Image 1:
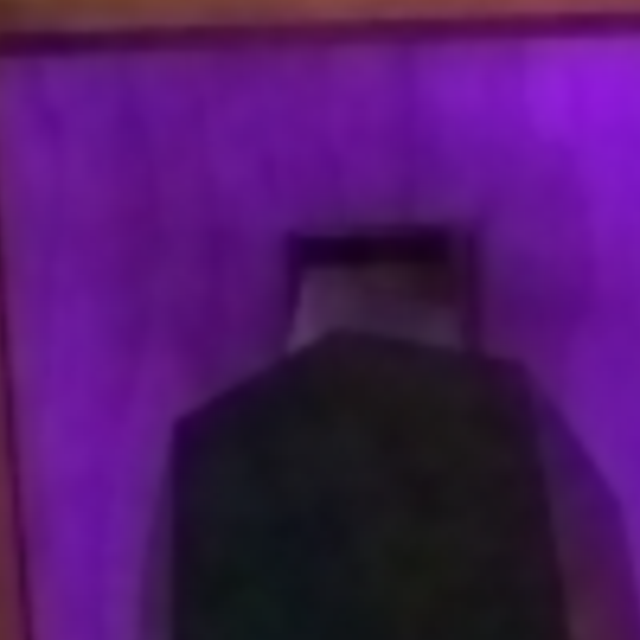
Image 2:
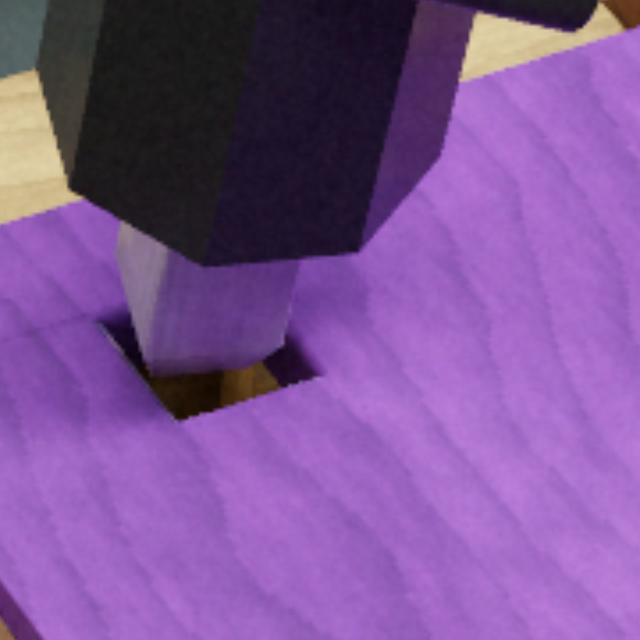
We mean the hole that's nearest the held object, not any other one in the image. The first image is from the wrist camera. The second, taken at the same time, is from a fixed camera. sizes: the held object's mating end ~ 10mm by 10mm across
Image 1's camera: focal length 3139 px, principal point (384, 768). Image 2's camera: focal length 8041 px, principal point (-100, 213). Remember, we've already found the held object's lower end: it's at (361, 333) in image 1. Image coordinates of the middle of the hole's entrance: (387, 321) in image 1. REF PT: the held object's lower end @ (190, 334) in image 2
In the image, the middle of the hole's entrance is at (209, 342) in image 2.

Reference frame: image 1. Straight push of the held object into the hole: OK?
Not yet. Tilt the held object's back end 11 deg toward the viewer, pivoting on its leading end. Twist it 14 deg anticlockwise, as seen from its back end. Shift the held object 1.7 mm to the right. Then slide it straight in.
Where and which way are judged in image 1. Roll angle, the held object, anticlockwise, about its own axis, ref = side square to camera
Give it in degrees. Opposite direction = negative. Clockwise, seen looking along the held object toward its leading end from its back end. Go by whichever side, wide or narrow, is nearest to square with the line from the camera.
-17
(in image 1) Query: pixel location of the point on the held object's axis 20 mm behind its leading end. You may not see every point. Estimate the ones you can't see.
(375, 499)
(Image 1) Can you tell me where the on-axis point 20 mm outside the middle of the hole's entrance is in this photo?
(401, 426)
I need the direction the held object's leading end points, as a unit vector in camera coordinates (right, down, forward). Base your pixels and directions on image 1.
[-0.04, -0.60, 0.80]
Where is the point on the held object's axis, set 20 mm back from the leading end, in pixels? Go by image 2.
(229, 153)
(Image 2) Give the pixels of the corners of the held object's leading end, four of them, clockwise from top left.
(122, 295), (233, 284), (259, 374), (146, 385)
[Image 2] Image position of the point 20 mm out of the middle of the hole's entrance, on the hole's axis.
(222, 125)
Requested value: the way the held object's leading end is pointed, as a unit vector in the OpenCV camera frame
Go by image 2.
[-0.11, 0.63, 0.77]
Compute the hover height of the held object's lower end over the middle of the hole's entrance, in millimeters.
1.6
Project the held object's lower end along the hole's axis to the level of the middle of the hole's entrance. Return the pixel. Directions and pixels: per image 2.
(189, 351)
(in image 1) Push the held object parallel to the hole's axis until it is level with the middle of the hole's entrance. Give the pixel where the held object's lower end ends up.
(361, 325)
